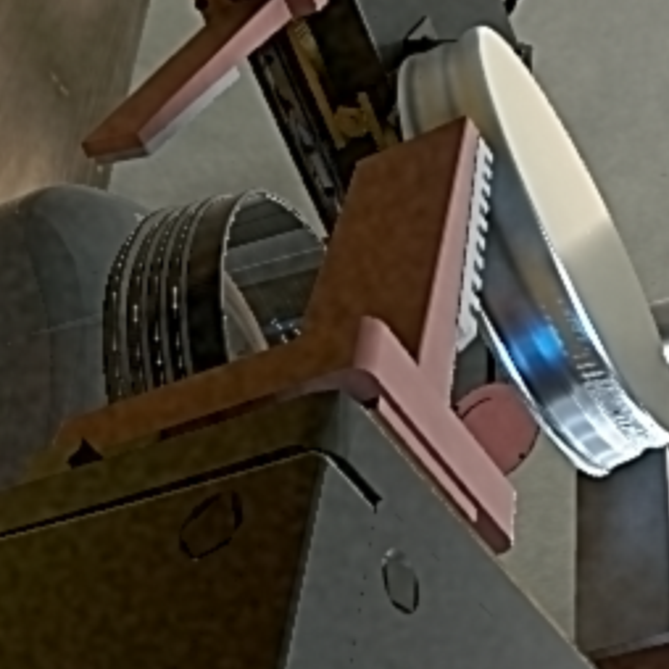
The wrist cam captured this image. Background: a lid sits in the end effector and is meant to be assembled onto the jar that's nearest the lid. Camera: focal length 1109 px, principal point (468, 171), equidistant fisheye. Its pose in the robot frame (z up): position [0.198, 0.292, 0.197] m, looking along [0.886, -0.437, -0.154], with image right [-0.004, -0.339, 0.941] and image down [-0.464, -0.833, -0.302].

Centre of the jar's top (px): (321, 388)
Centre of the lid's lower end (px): (510, 267)
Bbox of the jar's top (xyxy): [220, 187, 400, 594]
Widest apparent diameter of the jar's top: 421 px
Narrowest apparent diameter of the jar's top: 142 px
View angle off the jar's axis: 71 deg
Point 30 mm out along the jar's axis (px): (478, 344)
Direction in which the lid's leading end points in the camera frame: [-0.88, 0.43, 0.21]
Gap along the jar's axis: 38 mm
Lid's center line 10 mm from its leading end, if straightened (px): (562, 251)
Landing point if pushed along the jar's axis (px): (320, 323)
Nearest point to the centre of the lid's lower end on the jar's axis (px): (521, 331)
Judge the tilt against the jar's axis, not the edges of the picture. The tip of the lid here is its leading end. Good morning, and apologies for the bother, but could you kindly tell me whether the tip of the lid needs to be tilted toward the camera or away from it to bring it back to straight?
Toward
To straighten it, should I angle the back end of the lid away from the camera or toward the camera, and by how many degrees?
Away from the camera, 5 degrees
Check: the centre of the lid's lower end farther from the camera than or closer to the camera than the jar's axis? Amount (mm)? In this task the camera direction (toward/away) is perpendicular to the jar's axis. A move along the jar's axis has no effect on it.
10 mm farther
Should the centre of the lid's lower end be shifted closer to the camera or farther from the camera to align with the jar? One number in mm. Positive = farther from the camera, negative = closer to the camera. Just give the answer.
-10
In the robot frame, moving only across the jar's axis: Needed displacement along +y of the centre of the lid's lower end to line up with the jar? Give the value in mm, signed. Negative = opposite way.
-4
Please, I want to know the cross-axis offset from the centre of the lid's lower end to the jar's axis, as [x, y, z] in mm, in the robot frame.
[-14.5, -4.3, 0.0]
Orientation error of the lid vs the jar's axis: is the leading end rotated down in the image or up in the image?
Down
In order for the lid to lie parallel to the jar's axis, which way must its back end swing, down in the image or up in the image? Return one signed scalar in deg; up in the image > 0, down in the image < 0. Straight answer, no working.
-8
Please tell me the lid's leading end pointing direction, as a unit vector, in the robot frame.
[-0.01, -0.16, -0.99]
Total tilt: 9 deg
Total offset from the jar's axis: 15 mm
